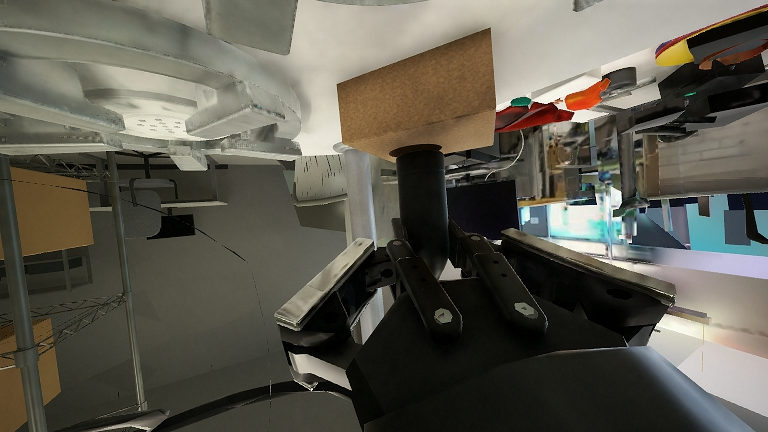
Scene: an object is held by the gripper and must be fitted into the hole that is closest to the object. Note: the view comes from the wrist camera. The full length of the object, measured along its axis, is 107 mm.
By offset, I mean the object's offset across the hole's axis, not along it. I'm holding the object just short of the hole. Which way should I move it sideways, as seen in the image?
Left.
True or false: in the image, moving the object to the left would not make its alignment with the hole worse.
True
